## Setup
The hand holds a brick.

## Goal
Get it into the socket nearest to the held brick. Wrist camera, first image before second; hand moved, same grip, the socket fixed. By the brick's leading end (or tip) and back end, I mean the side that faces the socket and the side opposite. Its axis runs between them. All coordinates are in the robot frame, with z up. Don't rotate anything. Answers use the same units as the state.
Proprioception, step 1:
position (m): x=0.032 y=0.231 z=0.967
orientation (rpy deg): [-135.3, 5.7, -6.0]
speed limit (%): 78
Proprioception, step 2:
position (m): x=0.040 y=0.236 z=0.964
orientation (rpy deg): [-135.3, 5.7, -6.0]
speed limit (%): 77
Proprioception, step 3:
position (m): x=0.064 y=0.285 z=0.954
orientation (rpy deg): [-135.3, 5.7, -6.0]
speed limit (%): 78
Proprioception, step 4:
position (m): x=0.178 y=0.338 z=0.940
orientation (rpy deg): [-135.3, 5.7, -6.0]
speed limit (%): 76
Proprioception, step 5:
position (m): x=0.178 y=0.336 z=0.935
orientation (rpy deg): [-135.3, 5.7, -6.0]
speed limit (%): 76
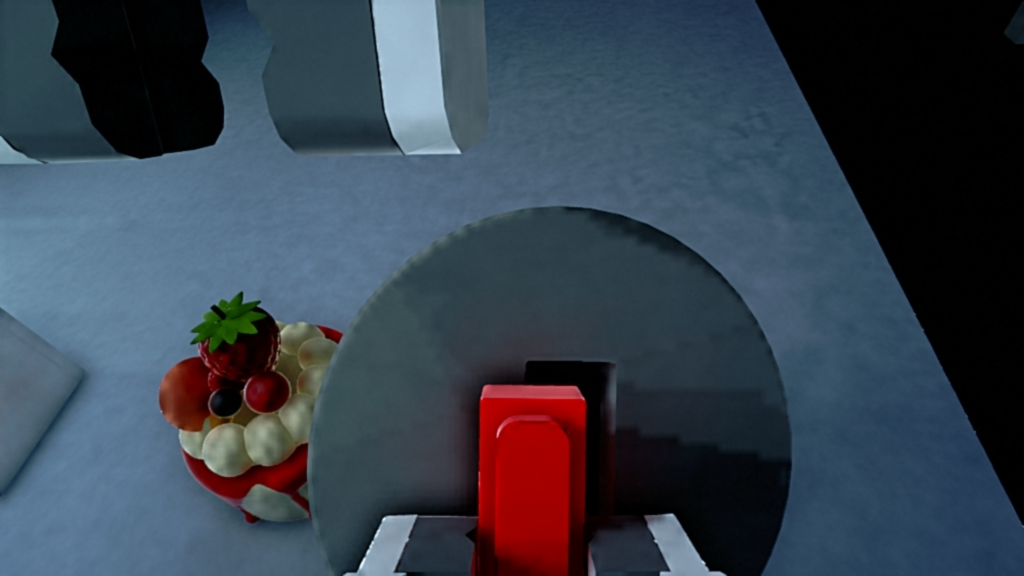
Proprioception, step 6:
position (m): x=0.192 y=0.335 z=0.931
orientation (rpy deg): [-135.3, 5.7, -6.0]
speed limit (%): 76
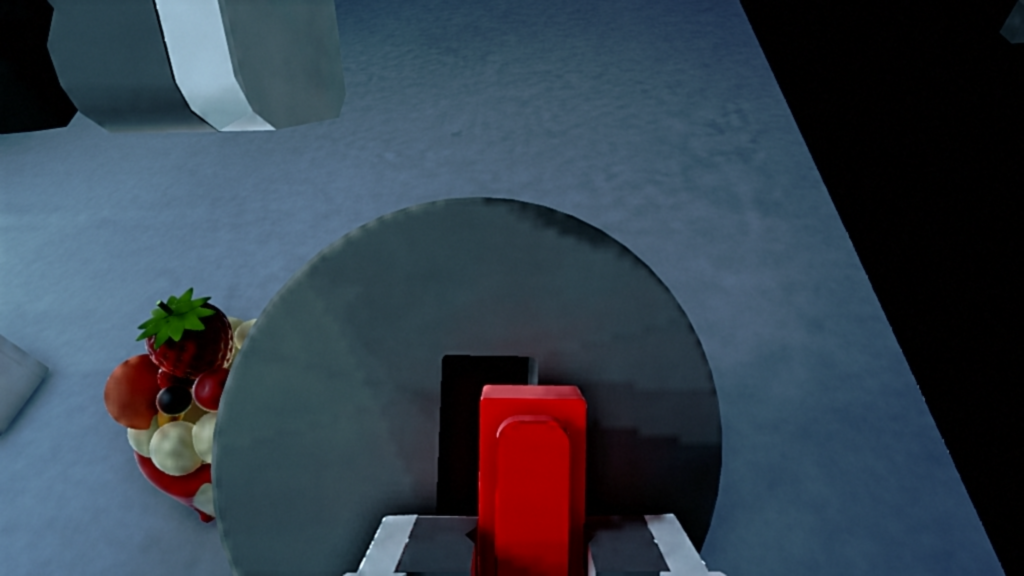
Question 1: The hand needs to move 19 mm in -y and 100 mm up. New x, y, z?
x=0.192 y=0.316 z=1.031
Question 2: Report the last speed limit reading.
76%
